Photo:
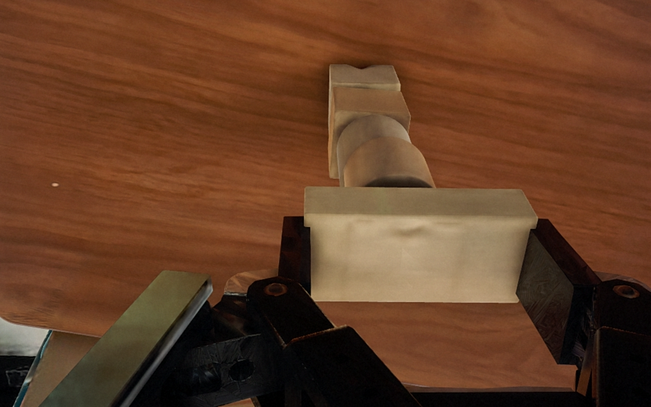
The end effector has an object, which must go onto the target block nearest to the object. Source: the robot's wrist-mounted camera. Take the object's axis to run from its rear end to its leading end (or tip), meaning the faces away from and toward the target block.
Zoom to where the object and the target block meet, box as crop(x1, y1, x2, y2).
crop(210, 70, 520, 380)
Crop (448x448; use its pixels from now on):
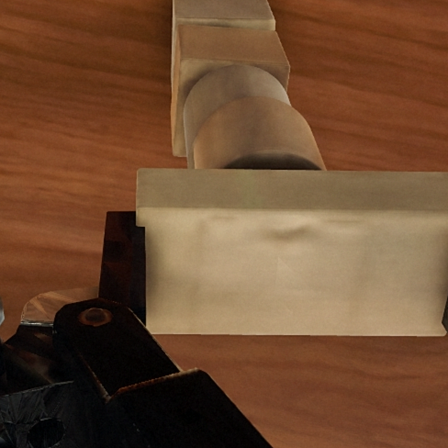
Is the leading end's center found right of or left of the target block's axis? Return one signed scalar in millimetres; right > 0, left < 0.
3.0
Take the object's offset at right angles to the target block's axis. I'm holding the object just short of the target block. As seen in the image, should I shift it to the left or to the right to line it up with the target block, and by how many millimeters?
To the left, 3.0 mm
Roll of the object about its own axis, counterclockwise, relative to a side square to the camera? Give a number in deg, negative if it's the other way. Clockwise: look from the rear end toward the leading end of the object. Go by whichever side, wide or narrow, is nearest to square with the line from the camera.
-16
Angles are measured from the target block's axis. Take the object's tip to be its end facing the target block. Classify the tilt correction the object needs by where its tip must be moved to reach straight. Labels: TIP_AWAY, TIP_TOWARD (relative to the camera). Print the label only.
TIP_AWAY
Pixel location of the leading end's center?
(287, 231)
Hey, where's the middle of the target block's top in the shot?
(268, 213)
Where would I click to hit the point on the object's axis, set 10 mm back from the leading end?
(294, 260)
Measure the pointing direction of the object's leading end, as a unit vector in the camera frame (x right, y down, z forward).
[-0.01, -0.51, 0.86]
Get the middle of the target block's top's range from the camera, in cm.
18.5 cm
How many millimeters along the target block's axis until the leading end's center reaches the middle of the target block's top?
8.3 mm
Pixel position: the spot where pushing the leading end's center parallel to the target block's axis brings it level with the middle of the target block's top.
(282, 210)
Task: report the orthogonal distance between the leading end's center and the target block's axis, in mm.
3.0
